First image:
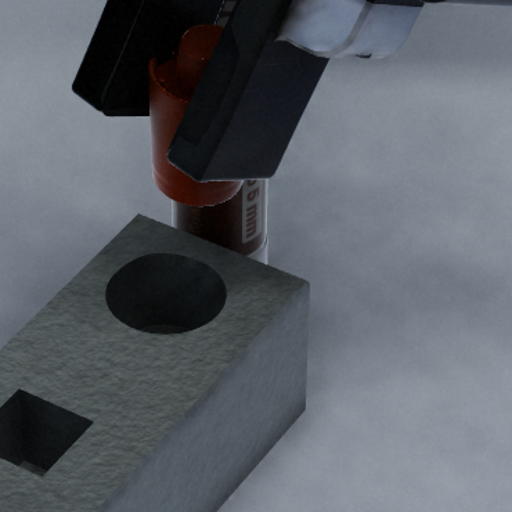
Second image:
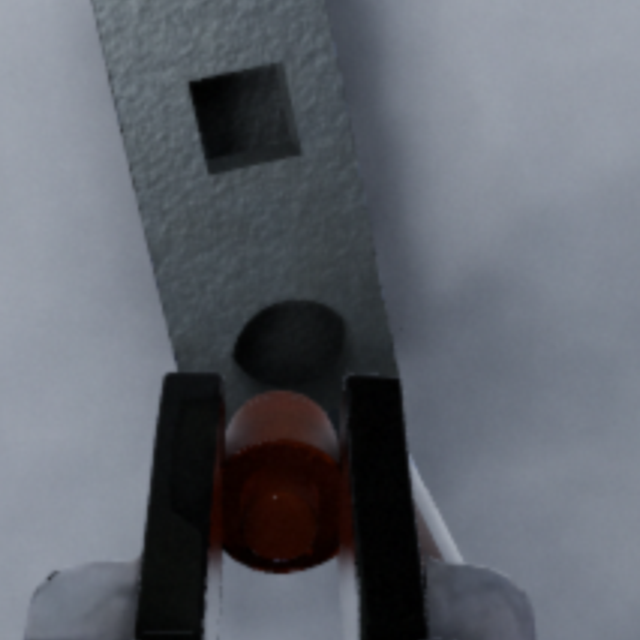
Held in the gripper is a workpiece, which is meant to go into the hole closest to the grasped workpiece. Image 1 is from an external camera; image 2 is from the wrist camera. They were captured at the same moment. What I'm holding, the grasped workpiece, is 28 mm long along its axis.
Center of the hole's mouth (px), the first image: [165, 292]
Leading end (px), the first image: [197, 175]
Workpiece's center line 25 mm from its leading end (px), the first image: [207, 57]
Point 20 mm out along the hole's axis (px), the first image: [164, 201]
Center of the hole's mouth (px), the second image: [297, 361]
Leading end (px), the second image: [280, 439]
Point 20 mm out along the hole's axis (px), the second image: [312, 405]
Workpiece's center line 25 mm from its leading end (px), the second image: [279, 516]
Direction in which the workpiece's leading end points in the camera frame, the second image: [0.02, -0.16, 0.99]
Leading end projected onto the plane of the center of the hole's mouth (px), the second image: [264, 377]
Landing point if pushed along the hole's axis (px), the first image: [198, 300]

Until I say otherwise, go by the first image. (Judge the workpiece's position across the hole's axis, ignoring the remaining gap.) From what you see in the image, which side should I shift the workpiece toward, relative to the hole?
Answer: The left

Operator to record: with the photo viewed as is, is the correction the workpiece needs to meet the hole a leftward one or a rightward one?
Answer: Leftward

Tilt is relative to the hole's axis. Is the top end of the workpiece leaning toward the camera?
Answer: Yes

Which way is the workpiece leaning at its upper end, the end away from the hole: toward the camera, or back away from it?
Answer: Toward the camera

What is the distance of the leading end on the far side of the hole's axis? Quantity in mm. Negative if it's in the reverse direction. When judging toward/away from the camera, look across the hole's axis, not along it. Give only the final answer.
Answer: -2.0

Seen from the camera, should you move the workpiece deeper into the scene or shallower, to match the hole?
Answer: Deeper

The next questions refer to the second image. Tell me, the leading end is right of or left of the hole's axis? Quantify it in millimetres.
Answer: Left, 5.8 mm

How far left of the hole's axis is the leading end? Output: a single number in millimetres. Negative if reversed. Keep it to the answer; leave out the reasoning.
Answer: 5.8
